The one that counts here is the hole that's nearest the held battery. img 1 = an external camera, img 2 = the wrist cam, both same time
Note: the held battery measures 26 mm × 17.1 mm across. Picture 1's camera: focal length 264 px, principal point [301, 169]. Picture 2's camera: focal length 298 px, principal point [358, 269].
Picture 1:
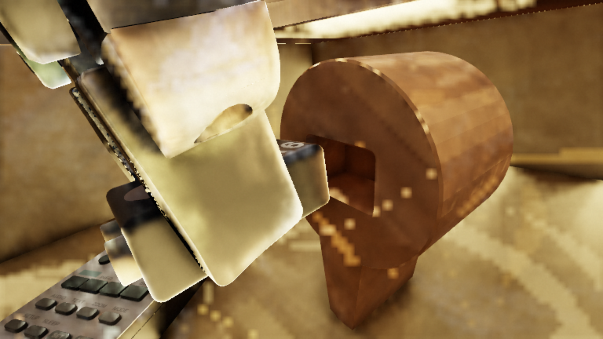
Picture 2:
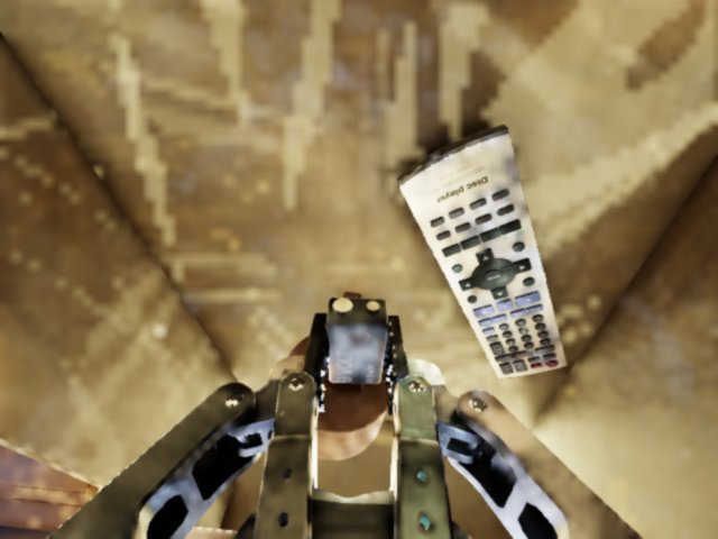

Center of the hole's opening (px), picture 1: [336, 171]
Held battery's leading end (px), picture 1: [297, 166]
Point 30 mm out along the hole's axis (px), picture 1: [243, 208]
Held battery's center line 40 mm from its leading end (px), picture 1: [153, 230]
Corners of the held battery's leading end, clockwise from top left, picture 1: [267, 136], [325, 143], [333, 202], [276, 183]
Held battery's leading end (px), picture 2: [355, 369]
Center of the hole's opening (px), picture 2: [339, 372]
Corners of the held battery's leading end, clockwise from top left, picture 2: [331, 355], [379, 356], [380, 385], [329, 383]
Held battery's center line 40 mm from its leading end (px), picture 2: [357, 317]
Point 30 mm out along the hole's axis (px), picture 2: [344, 340]
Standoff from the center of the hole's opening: 8.5 mm
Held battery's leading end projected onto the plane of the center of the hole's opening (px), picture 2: [353, 377]
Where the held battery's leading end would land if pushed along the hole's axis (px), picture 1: [318, 159]
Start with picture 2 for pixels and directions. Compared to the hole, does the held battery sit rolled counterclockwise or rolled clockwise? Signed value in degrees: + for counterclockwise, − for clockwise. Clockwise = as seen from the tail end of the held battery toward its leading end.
4.9
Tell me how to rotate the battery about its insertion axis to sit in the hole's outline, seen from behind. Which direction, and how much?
Clockwise, 4.9 degrees
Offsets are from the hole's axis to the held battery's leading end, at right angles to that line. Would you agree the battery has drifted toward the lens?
Yes
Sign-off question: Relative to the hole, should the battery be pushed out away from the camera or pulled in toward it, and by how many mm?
Out away from the camera, 1.8 mm
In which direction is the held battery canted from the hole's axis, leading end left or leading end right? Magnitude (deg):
Right, 4.9°
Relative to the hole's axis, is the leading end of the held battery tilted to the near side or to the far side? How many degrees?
Near side, 1.9°
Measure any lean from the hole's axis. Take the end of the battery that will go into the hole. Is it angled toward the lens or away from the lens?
Toward the lens
